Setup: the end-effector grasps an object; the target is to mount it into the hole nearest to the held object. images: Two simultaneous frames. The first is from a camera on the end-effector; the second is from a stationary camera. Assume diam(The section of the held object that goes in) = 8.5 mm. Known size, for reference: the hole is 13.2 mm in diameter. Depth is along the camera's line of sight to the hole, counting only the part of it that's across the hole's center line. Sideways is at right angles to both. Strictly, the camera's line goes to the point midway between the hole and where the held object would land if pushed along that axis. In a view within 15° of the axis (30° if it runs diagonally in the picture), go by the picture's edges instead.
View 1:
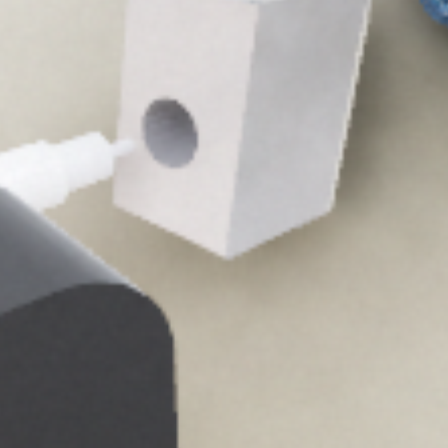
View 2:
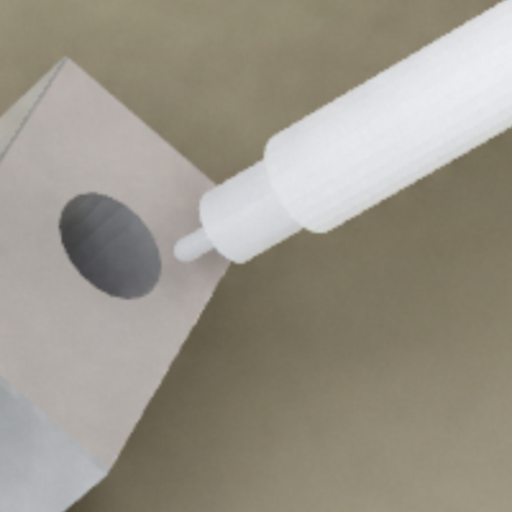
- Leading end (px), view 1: (133, 143)
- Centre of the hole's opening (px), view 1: (169, 133)
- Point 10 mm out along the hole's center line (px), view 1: (130, 146)
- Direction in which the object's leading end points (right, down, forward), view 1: [0.88, -0.30, 0.35]
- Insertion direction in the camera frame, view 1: [0.78, -0.26, 0.57]
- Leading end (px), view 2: (176, 255)
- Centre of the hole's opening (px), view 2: (110, 245)
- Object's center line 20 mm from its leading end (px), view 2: (314, 175)
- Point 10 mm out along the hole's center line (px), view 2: (162, 199)
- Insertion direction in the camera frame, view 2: [-0.55, 0.52, 0.65]
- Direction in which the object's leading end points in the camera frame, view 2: [-0.74, 0.45, 0.51]
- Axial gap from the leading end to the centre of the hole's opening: 2 mm
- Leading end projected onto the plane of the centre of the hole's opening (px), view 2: (166, 264)
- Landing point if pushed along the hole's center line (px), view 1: (141, 141)

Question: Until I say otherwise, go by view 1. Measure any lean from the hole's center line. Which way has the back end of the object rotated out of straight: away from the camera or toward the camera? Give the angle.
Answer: Away from the camera, 13.8°

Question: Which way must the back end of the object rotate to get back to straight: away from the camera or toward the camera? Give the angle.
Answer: Toward the camera, 13.8°

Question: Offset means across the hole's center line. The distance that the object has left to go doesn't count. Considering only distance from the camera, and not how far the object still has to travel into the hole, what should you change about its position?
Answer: Move it closer to the camera

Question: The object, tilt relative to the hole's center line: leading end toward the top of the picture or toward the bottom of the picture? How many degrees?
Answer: Up, 0.7°

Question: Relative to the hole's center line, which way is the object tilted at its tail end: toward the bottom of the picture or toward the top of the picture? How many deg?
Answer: Down, 0.7°
